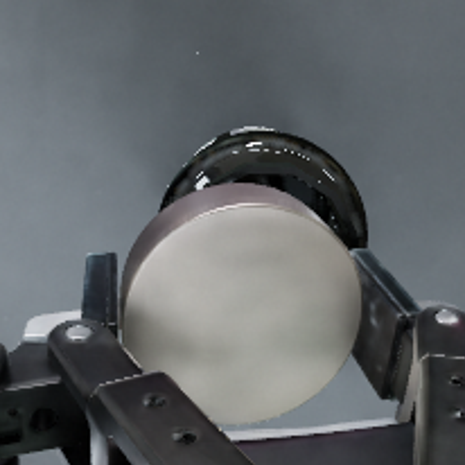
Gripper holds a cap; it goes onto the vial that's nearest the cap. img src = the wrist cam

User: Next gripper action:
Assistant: Tilt the cap's tail end 10 degrees left and 9 degrees toward the top of the picture, pivoting on its leading end. Move the cap 0.87 cm right and 0.62 cm toward the top of the picture. Then push it straight on.
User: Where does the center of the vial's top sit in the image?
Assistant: (267, 258)
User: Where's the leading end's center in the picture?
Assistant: (232, 291)
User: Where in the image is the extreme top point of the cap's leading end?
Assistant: (238, 182)
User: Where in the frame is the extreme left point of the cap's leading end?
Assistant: (120, 295)
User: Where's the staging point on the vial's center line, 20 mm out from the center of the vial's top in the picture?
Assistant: (271, 276)
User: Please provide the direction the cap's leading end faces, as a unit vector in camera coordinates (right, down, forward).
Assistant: [-0.01, -0.21, 0.98]
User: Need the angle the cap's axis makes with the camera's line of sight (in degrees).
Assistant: 26
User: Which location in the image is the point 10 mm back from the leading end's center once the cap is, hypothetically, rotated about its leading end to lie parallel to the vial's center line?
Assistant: (232, 301)
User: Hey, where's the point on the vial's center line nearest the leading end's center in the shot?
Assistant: (269, 266)
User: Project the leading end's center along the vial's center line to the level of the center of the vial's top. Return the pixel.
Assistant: (232, 281)
